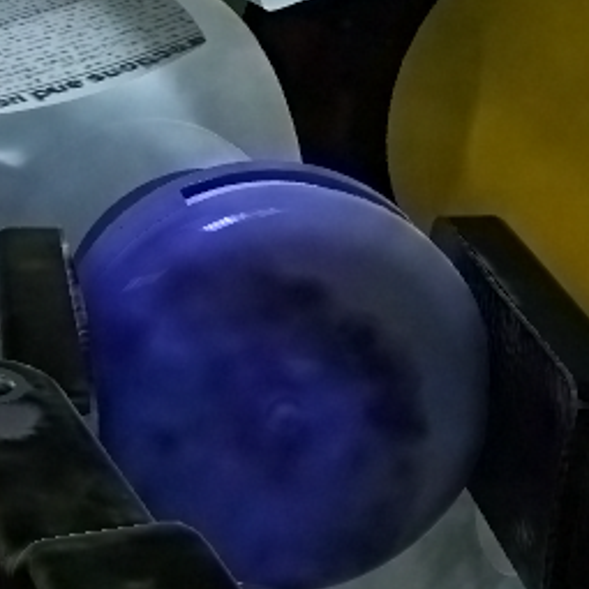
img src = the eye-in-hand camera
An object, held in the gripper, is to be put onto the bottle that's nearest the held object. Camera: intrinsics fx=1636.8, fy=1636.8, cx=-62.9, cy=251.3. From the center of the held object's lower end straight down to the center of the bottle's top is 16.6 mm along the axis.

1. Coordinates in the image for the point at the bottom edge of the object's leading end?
(242, 537)
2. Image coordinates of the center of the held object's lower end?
(253, 354)
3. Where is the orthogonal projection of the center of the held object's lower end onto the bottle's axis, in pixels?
(252, 357)
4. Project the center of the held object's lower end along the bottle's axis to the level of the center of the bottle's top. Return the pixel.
(193, 301)
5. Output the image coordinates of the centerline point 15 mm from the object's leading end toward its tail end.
(284, 413)
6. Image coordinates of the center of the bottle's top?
(192, 304)
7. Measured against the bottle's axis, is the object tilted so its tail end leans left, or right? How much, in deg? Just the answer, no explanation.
Left, 12°
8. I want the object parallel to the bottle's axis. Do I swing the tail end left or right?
Right
